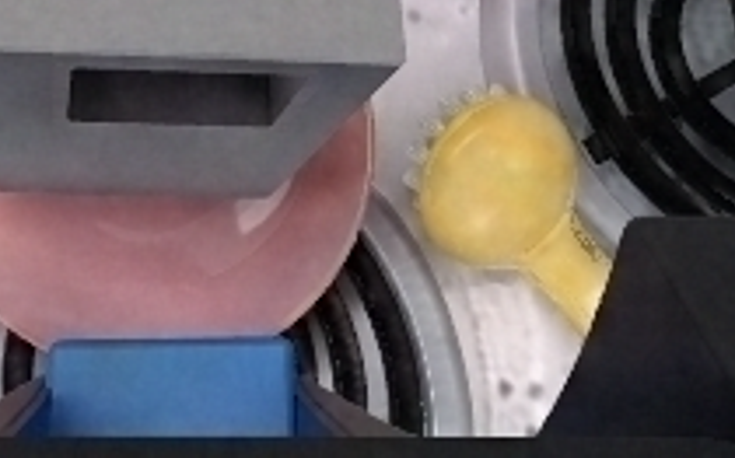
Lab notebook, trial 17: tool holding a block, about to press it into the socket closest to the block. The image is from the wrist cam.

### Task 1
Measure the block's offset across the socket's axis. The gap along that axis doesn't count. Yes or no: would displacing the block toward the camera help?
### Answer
No
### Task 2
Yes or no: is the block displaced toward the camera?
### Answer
Yes
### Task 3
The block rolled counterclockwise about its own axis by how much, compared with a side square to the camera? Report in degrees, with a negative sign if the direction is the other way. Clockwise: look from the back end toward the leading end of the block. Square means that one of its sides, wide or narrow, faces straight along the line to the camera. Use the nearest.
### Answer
6
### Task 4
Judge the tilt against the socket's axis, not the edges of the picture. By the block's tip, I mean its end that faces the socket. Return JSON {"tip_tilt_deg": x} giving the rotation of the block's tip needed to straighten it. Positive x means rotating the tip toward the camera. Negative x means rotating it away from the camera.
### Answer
{"tip_tilt_deg": 9}
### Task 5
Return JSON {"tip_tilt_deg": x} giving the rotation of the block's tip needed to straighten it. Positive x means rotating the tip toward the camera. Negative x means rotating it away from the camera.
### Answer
{"tip_tilt_deg": 9}
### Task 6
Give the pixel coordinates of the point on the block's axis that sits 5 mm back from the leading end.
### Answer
[180, 406]
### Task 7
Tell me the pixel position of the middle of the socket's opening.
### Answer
[179, 100]
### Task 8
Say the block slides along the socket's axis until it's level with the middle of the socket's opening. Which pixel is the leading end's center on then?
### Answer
[182, 94]
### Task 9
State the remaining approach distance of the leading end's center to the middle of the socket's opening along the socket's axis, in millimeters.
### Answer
35.0 mm
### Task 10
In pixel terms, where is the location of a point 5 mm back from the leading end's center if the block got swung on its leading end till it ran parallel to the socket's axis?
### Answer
[180, 406]
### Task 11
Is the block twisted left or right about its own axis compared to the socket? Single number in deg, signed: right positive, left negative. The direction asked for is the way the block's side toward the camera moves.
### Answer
-12
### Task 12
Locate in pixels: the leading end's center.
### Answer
[181, 362]
